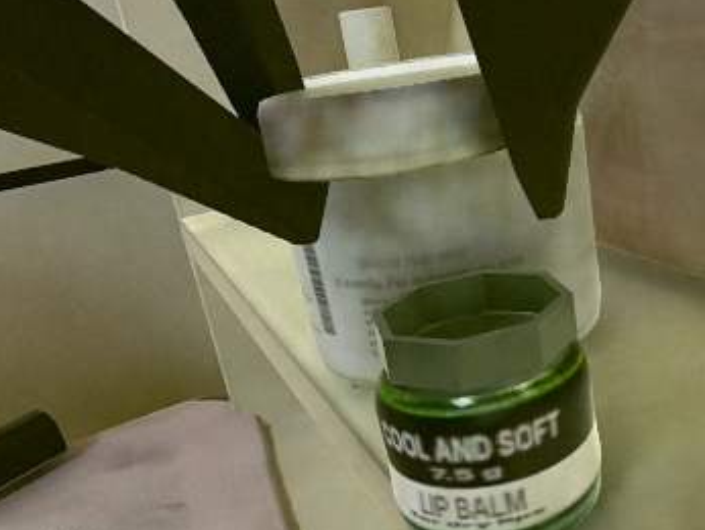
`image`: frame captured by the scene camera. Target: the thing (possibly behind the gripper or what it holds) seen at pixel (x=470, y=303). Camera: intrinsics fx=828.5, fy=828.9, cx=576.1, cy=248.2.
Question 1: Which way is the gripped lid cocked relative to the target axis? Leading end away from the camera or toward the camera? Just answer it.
toward

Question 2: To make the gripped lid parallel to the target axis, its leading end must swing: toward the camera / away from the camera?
away

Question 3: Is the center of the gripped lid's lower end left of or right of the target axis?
left

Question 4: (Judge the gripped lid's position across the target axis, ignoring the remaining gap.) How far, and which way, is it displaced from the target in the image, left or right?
5 mm left

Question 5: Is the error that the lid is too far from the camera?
Yes
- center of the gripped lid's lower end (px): (403, 153)
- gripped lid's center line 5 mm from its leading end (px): (396, 114)
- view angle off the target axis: 70°
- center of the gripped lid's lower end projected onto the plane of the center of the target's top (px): (431, 306)
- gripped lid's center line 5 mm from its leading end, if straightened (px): (396, 114)
